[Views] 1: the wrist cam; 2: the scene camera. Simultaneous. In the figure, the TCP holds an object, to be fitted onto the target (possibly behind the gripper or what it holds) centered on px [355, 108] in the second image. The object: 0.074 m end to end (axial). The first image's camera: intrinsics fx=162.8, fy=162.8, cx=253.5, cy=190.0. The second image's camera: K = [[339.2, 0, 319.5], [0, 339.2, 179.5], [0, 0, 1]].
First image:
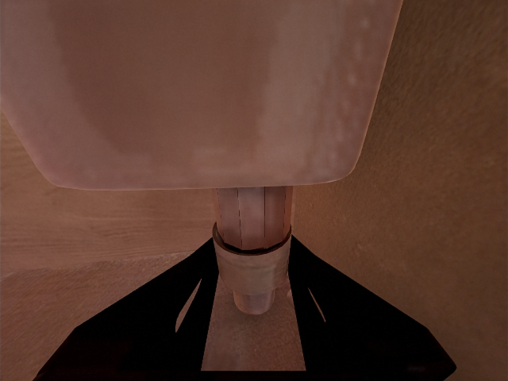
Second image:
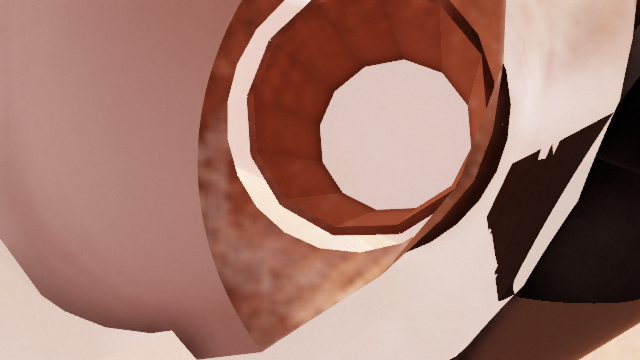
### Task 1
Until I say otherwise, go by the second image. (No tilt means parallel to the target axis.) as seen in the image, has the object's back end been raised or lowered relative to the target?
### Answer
it's been lowered.

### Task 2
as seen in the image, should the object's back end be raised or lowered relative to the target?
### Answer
it should be raised.

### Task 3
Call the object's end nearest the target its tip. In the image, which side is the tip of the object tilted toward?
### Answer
Right

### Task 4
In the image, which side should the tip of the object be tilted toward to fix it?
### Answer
Left

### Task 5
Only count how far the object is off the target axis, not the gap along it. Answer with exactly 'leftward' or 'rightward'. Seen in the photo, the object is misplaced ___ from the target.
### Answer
leftward

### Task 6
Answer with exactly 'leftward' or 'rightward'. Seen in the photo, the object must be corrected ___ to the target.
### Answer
rightward

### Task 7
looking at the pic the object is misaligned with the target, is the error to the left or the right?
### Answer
to the left

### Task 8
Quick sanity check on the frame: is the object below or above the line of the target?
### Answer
Below
